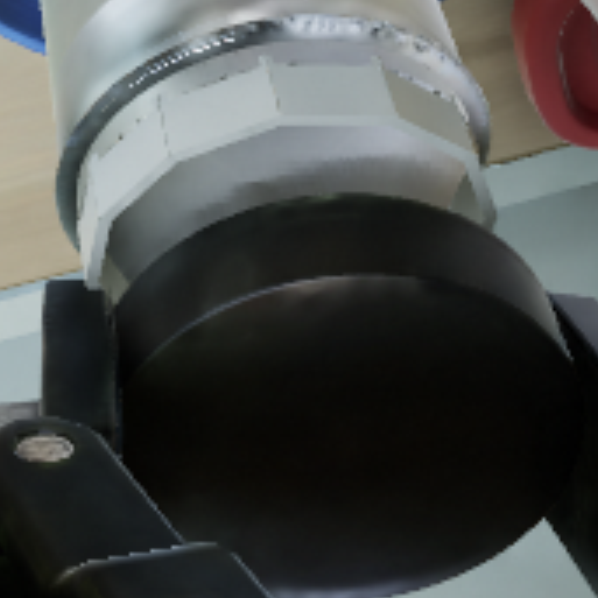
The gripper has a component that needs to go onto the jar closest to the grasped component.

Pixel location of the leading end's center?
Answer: (322, 372)

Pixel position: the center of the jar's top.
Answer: (288, 251)

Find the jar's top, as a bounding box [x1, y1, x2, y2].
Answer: [85, 114, 492, 362]

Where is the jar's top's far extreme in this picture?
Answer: (314, 355)

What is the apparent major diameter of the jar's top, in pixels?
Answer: 416

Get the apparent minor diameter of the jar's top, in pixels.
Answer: 238

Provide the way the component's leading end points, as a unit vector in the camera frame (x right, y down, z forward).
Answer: [0.01, -0.58, 0.82]

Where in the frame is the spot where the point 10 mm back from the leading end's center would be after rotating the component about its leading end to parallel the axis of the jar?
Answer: (342, 454)

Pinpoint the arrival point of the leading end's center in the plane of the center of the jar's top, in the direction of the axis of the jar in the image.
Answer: (306, 311)

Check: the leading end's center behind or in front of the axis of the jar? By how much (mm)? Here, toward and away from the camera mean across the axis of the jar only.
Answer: 12.3 mm behind

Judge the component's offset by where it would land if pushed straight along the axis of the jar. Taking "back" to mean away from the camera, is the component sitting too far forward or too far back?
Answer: too far back

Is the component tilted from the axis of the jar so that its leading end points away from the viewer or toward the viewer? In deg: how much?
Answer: 13.6 degrees away

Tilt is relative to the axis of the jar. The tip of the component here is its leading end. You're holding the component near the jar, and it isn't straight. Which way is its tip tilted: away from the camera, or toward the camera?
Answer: away

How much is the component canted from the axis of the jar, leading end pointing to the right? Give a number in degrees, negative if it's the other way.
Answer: +1.1
